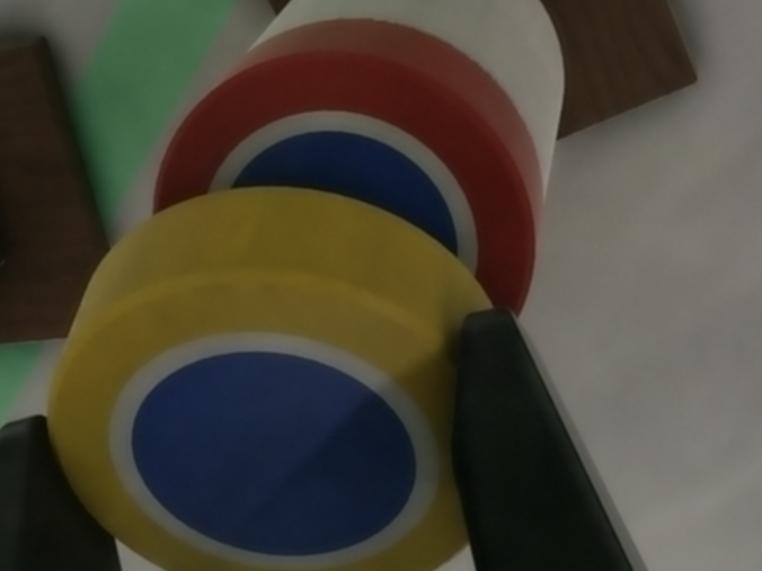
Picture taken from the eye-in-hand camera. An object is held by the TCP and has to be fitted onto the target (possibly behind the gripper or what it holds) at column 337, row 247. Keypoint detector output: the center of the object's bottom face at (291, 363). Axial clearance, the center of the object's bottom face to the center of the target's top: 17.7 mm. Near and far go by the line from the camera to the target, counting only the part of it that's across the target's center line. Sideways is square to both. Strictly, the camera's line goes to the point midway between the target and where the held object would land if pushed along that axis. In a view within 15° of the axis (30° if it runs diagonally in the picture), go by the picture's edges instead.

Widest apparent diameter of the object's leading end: 430 px
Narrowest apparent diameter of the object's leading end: 324 px
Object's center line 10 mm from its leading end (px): (277, 437)
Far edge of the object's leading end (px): (223, 495)
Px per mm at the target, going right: 9.7
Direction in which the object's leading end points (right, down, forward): [0.13, -0.68, 0.72]
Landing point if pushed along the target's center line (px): (329, 282)
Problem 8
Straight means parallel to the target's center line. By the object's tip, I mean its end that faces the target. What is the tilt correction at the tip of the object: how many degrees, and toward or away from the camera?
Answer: 8° away from the camera
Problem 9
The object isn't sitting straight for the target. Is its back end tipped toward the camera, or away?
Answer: Away
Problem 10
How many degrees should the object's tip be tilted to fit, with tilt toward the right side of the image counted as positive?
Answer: 9°
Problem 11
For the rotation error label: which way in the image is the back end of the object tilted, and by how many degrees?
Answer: Right, 9°
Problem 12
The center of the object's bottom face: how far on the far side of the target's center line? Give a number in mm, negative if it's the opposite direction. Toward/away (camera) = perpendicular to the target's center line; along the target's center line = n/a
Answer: +4
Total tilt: 12 deg
